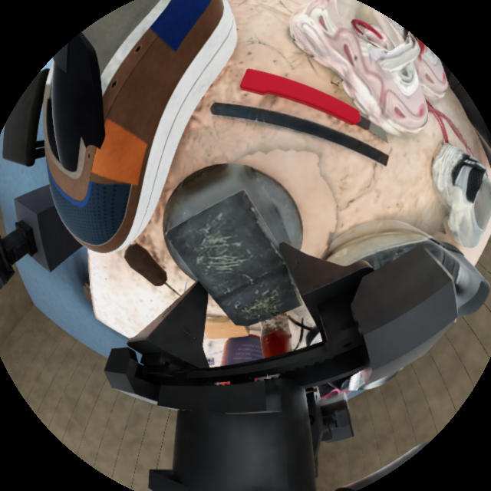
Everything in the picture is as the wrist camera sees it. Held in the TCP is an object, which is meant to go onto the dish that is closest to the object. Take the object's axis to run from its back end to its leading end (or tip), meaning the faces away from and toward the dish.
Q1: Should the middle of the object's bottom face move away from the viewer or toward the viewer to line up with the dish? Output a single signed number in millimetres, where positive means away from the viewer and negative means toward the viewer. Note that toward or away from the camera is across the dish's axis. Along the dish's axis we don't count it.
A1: -5.2
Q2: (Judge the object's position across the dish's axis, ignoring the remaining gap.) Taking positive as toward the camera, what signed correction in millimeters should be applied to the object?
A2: +5.2 mm
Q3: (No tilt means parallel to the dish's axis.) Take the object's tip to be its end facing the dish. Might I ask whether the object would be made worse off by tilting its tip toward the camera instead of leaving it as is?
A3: No
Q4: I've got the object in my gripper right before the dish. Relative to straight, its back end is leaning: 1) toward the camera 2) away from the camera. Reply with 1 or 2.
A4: 1
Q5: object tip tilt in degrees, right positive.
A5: 2
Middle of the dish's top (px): [229, 239]
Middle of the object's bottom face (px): [241, 266]
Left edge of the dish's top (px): [162, 227]
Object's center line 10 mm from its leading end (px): [239, 272]
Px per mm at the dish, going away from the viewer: 1.0
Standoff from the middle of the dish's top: 31.2 mm
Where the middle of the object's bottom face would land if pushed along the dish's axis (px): [243, 247]
